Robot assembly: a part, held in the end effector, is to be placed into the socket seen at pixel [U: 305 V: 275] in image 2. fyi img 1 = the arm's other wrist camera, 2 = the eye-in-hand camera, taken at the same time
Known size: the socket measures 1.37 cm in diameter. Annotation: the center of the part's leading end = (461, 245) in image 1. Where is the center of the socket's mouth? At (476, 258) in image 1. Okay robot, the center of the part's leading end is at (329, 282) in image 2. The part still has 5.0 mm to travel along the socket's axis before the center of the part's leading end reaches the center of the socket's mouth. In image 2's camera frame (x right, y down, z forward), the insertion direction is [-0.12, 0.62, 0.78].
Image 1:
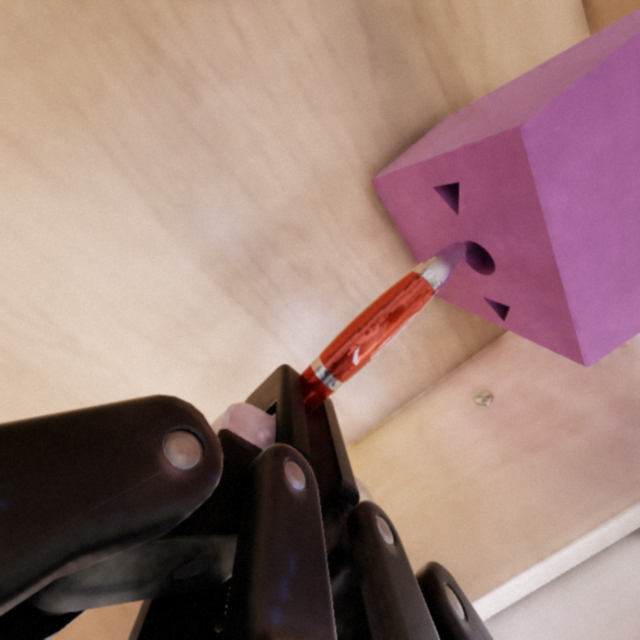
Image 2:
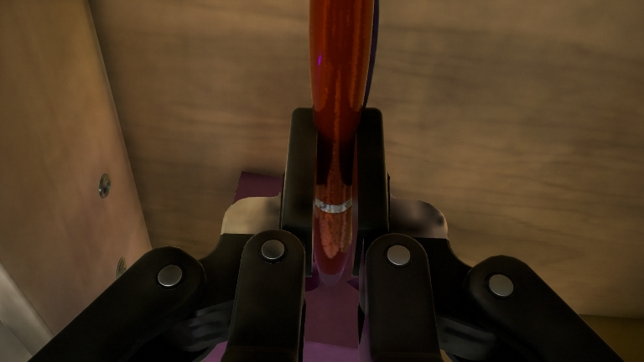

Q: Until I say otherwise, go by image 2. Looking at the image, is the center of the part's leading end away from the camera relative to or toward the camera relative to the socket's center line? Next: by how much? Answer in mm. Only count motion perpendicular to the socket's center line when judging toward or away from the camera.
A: 3.1 mm toward
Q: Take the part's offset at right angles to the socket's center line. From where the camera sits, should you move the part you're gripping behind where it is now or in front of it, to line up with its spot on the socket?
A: Behind
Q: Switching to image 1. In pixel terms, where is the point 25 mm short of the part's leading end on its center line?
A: (398, 306)
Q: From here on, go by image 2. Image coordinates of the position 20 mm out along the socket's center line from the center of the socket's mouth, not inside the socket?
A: (310, 247)
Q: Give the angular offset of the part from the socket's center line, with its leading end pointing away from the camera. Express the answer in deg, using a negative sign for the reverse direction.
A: 1.5
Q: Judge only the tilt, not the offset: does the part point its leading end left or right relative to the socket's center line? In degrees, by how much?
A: 6.3° right
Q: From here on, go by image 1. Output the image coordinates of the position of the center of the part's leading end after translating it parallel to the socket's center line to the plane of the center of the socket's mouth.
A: (476, 234)
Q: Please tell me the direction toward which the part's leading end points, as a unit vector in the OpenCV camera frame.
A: [0.71, -0.70, -0.12]
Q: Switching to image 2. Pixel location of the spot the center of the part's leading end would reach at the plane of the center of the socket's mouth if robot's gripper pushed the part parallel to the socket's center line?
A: (328, 288)
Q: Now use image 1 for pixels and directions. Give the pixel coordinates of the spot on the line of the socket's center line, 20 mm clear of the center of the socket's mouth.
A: (425, 297)
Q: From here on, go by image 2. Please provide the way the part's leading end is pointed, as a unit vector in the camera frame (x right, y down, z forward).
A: [-0.01, 0.62, 0.78]
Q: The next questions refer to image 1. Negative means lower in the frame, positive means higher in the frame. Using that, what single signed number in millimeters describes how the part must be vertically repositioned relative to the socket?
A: -5.7 mm
